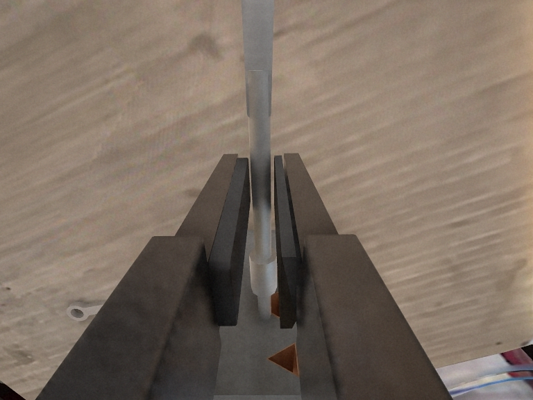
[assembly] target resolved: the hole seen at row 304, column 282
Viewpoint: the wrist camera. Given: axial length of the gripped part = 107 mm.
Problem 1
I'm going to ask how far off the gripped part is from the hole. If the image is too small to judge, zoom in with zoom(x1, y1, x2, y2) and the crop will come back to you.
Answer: zoom(180, 190, 350, 360)
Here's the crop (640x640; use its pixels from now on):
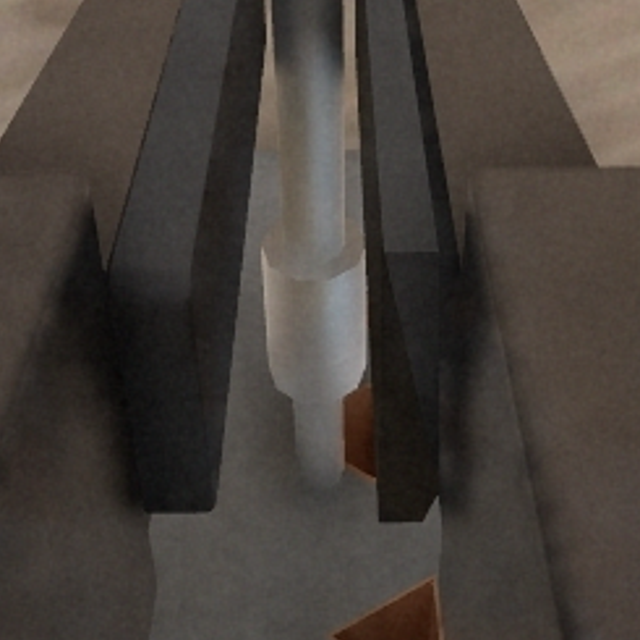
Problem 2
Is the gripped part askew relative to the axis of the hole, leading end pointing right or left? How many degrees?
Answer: 0 degrees
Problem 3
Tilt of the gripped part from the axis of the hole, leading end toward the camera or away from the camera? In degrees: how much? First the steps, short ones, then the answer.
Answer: Leading end at (320, 468)
50 mm back along its center line: (310, 45)
If it were straight, that would be at (315, 15)
The difference has a component of 27.1 px toward the camera
At about 5.15 px/mm, that's 27.1 / 5.15 = 5.3 mm
Its rear end leans asin(5.3 / 50) = 6° that way, so its leading end points away from the camera
Answer: Away, 6 degrees
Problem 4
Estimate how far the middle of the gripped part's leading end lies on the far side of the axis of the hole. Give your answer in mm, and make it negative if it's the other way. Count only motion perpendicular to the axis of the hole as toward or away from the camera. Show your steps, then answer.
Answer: Leading end at (320, 468), hole at (388, 430)
Gap along the axis ≈ 1.4 mm
Pushed straight in, it lands at (320, 478)
Its miss has a component of 49.7 px toward the camera
Scale that way ≈ 7.58 px/mm
Offset = 49.7 / 7.58 = 6.6 mm
Answer: -6.6
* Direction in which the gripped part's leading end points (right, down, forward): [0.01, 0.87, 0.50]
